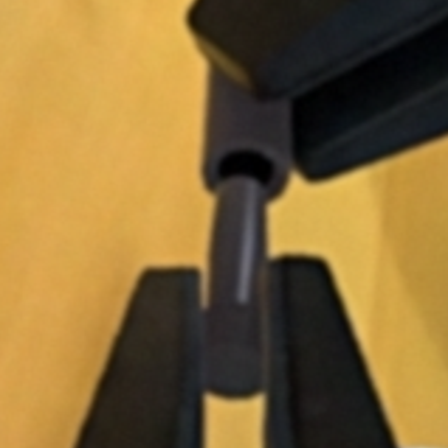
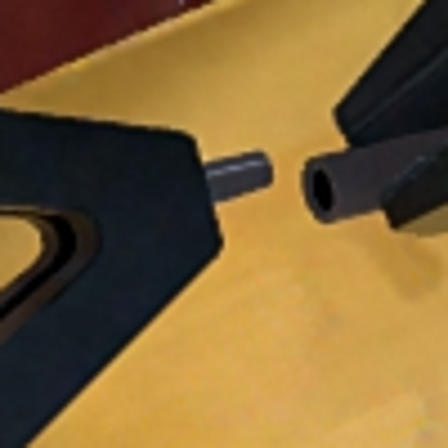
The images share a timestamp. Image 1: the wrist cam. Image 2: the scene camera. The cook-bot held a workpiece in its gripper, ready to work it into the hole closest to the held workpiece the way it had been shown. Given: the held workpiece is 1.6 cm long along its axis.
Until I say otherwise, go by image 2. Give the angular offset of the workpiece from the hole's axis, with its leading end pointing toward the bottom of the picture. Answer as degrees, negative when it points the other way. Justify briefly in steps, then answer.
Leading end at (264, 168)
10 mm back along its center line: (188, 190)
If it were straight, that would be at (187, 186)
The difference has a component of 4.2 px toward the bottom of the picture
At about 8.77 px/mm, that's 4.2 / 8.77 = 0.5 mm
Its tail end leans asin(0.5 / 10) = 3° that way, so its leading end points toward the top of the picture
Answer: -3
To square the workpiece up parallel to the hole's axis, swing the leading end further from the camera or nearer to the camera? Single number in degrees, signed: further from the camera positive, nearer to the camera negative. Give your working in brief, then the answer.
If it were straight, the workpiece would be seen about 64° from end-on
It's seen about 64° from end-on
Its tail end leans 64 - 64 = 0°
Answer: 0
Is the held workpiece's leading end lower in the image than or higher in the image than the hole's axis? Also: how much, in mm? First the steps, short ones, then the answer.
Leading end at (264, 168), hole at (320, 191)
Gap along the axis ≈ 6.5 mm
Pushed straight in, it lands at (312, 157)
Its miss has a component of 34.8 px toward the top of the picture
Scale that way ≈ 8.36 px/mm
Offset = 34.8 / 8.36 = 4.2 mm
Answer: 4.2 mm higher
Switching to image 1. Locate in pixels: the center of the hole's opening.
(246, 175)
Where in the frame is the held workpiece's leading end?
(241, 196)
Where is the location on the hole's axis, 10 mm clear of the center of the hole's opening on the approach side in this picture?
(242, 265)
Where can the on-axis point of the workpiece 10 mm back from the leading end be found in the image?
(235, 300)
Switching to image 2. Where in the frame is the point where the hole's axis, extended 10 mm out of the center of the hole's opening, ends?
(246, 209)
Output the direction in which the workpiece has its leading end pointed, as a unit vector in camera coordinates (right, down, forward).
[0.88, -0.33, 0.35]
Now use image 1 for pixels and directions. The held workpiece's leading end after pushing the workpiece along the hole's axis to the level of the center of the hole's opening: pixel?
(243, 140)
